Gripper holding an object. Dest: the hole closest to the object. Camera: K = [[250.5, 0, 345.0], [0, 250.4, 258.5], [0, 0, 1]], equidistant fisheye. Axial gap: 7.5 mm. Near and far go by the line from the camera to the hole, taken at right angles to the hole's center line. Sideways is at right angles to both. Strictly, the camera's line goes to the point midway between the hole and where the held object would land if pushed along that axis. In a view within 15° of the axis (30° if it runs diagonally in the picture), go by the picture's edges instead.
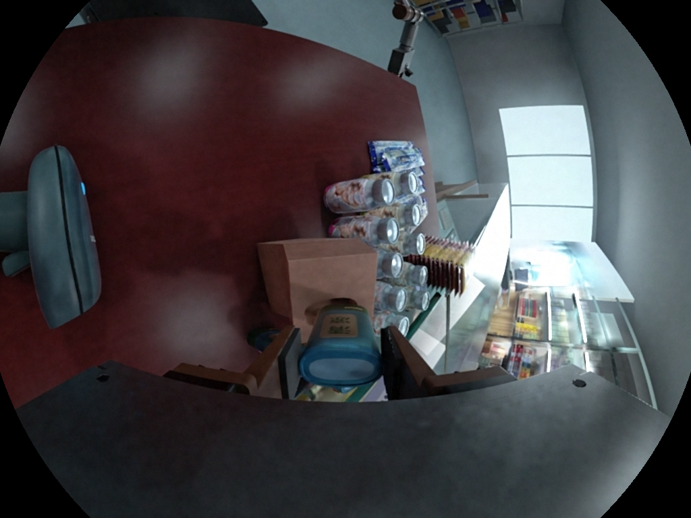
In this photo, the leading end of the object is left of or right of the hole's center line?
right

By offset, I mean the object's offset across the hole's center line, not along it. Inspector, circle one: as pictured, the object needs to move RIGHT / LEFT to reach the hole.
Left
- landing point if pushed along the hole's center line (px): (340, 312)
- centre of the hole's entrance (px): (331, 312)

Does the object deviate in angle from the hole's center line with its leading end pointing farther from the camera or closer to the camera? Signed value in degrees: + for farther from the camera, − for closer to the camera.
+21

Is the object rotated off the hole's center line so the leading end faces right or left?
right

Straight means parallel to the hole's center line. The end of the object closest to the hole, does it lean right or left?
It leans right.

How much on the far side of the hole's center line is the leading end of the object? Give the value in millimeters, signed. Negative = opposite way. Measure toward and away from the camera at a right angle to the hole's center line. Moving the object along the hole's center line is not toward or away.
+4
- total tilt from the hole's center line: 23°
